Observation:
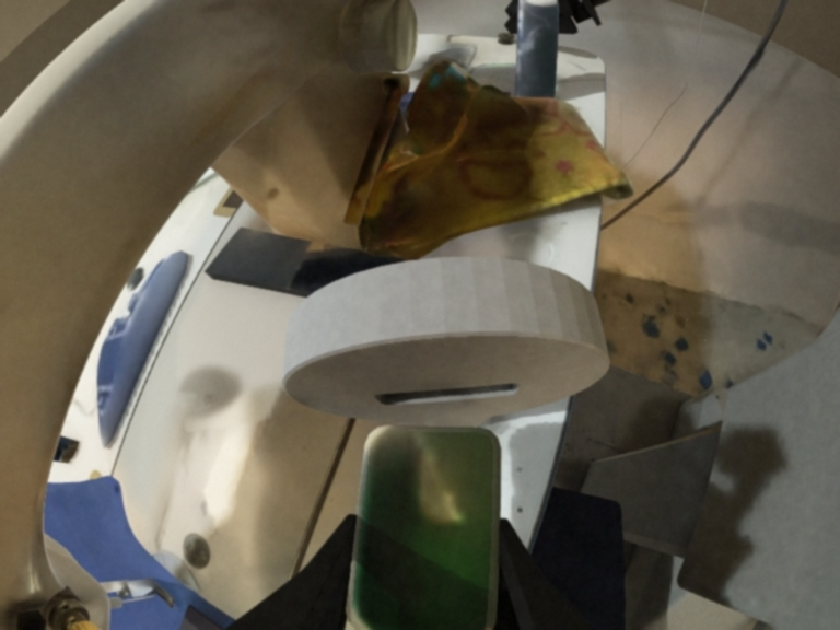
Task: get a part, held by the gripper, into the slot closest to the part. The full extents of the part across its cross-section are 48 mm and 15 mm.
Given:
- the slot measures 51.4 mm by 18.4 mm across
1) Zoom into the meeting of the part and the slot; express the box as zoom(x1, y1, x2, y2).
zoom(260, 270, 620, 630)
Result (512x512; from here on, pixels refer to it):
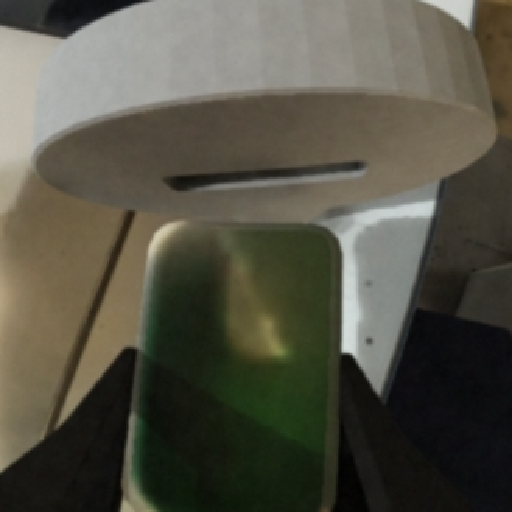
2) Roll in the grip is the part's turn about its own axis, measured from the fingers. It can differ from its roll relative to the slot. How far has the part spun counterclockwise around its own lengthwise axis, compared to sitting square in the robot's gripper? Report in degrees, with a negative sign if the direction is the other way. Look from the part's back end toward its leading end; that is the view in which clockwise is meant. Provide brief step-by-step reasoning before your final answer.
Across its leading end, its midline runs from (170, 224) to (328, 228)
Square in the fingers, that would run from (168, 221) to (327, 231)
So it's rolled about 7° counterclockwise
=> 7
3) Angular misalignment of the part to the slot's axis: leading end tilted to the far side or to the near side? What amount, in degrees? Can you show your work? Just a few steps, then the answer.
If it were straight, the part would be seen about 82° from end-on
It's seen about 73° from end-on
Its back end leans 82 - 73 = 9° to the near side, so its leading end points to the far side
=> 9 degrees to the far side
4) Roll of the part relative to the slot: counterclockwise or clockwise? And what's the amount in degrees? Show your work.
Across its leading end, its midline runs from (170, 224) to (328, 228)
Matched to the slot, that would run from (170, 224) to (328, 228)
So it's rolled about 0°
=> 0 degrees
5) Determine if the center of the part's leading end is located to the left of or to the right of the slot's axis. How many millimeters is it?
5.4 mm left
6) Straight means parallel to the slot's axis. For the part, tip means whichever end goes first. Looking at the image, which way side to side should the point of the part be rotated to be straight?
Left
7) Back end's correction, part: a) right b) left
a
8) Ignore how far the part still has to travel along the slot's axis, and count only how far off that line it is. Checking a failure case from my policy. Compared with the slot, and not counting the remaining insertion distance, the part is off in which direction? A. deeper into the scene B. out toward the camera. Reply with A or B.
A
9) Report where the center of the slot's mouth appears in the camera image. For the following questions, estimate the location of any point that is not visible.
(266, 178)
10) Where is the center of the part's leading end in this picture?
(247, 227)
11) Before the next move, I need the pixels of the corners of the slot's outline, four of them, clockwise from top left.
(158, 176), (371, 159), (363, 177), (175, 192)
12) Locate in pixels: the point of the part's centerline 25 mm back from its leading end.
(241, 323)
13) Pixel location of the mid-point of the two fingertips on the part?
(236, 367)
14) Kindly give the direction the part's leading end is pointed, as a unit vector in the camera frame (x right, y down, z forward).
[0.07, -0.83, 0.56]
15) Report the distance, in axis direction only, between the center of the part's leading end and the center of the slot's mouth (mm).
11.7
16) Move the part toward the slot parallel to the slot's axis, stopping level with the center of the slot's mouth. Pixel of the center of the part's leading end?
(245, 183)
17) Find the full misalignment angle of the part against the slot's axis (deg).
11
